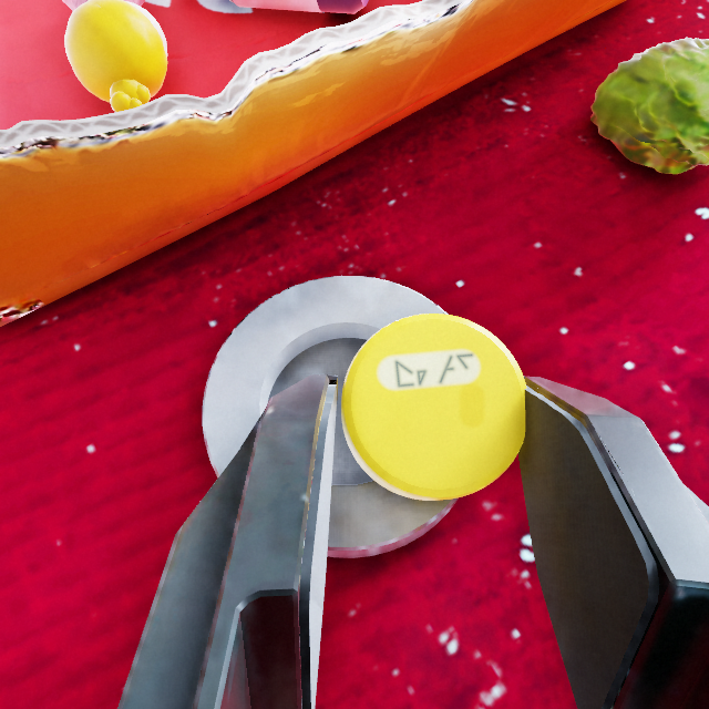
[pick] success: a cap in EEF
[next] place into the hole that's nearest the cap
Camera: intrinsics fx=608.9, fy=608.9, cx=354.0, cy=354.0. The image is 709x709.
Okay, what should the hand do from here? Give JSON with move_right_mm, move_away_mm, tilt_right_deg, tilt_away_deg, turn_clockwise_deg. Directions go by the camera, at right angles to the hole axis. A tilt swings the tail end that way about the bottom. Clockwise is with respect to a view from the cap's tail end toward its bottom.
{"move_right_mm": -15.3, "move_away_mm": 2.7, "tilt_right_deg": -3, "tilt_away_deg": 10, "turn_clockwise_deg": 0}
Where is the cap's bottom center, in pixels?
(427, 411)
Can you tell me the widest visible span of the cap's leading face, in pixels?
175 px
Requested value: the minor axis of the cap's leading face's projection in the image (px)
169 px
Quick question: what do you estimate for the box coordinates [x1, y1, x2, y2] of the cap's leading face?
[342, 328, 514, 499]
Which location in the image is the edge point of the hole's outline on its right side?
(431, 402)
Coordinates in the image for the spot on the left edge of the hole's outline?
(260, 396)
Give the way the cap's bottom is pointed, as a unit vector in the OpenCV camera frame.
[0.00, 0.22, 0.97]
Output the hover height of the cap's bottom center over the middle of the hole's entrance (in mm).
2.9 mm
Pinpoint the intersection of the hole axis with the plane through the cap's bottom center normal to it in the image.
(344, 394)
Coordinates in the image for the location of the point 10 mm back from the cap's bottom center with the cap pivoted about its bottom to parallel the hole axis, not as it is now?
(432, 393)
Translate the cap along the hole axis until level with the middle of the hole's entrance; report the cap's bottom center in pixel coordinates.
(426, 416)
